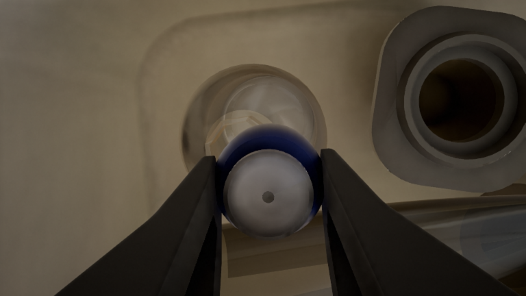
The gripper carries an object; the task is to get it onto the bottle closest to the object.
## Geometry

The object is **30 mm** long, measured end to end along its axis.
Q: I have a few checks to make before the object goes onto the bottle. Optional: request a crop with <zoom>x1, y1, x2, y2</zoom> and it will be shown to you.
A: <zoom>180, 60, 380, 260</zoom>
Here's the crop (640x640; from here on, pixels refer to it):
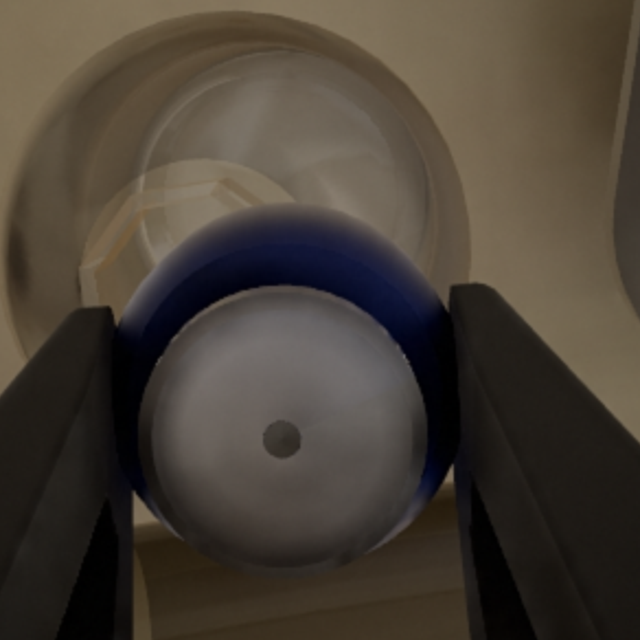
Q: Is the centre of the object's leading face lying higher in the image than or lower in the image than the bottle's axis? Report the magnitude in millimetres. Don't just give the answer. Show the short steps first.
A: Leading end at (287,367), bottle at (192,295)
Gap along the axis ≈ 18.1 mm
Pushed straight on, it lands at (294,338)
Its miss has a component of 41.7 px toward the bottom of the picture
Scale that way ≈ 10.97 px/mm
Offset = 41.7 / 10.97 = 3.8 mm
=> Lower, 3.8 mm
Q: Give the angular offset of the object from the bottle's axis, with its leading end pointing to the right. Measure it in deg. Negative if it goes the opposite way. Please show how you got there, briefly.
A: Leading end at (287,367)
30 mm back along its center line: (282,439)
If it were straight, that would be at (268,436)
The difference has a component of 13.2 px to the right
At about 15.92 px/mm, that's 13.2 / 15.92 = 0.8 mm
Its back end leans asin(0.8 / 30) = 2° that way, so its leading end points to the left
=> -2
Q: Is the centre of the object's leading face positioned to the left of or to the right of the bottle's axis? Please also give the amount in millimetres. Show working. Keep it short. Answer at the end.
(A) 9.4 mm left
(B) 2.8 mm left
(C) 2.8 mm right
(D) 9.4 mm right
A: Leading end at (287,367), bottle at (192,295)
Gap along the axis ≈ 18.1 mm
Pushed straight on, it lands at (294,338)
Its miss has a component of 102.7 px to the right
Scale that way ≈ 10.98 px/mm
Offset = 102.7 / 10.98 = 9.4 mm
=> D
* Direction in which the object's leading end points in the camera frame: [0.02, -0.10, 0.99]
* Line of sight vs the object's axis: 9°
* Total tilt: 2°
